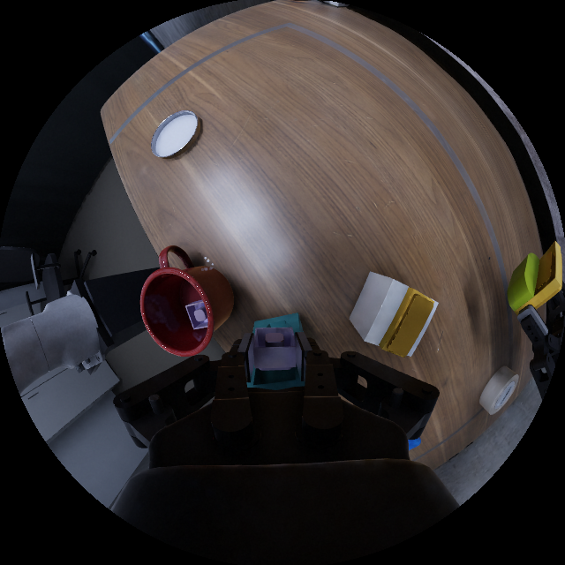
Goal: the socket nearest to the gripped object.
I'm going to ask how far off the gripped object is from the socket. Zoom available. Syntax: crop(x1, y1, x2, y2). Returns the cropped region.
crop(220, 300, 320, 400)
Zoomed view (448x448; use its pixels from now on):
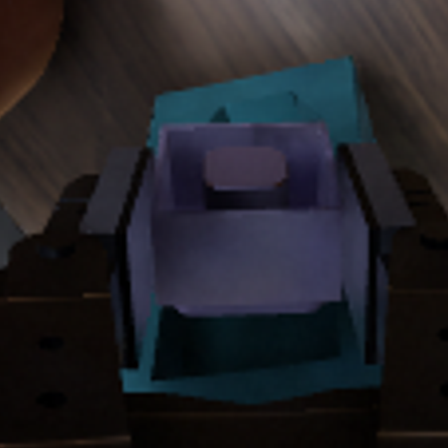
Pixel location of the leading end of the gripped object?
x=248, y=271
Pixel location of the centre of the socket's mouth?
x=246, y=298
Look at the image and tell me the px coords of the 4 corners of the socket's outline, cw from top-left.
x=169, y=247, x=333, y=220, x=340, y=357, x=150, y=381
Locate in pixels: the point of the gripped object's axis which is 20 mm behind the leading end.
x=245, y=183
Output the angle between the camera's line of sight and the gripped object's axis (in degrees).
53°
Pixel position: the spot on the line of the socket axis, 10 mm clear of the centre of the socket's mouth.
x=231, y=266
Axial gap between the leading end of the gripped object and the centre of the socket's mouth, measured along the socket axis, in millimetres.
7.3 mm
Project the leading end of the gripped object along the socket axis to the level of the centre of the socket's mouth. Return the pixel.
x=258, y=295
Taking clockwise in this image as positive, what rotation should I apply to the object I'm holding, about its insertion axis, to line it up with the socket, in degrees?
+5°
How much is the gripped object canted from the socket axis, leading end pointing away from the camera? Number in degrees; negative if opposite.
-6
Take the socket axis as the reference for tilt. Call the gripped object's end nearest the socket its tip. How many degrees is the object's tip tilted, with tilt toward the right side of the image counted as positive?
-17°
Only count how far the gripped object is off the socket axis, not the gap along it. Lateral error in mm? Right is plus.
2.4 mm
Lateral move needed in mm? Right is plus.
-2.4 mm
